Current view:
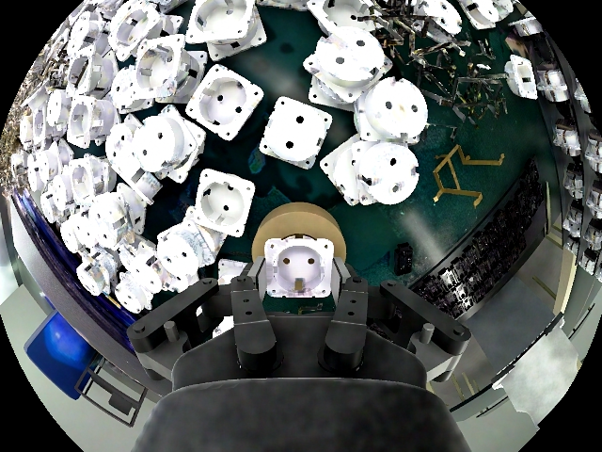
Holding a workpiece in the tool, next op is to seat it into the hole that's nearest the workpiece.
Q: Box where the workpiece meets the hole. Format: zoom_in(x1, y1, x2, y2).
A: zoom_in(240, 190, 350, 300)
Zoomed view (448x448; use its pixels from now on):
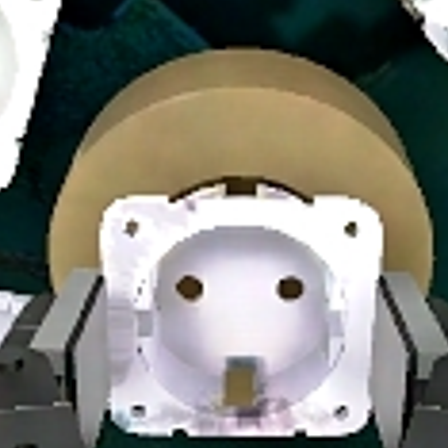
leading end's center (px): (240,286)
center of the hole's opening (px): (240,271)
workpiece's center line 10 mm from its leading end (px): (240,306)
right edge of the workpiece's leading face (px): (347,287)
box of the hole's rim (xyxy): [133, 176, 347, 355]
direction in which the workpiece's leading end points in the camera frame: [-0.01, -0.21, 0.98]
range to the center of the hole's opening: 17.5 cm
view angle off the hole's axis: 32 degrees
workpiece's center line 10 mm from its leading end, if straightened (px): (239,316)
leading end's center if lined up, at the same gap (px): (240,287)
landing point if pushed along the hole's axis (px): (240,270)

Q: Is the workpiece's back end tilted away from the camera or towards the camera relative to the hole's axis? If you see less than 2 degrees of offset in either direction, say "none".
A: towards

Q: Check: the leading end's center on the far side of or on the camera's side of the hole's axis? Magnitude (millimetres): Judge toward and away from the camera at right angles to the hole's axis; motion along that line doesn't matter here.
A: 0.3 mm to the camera's side
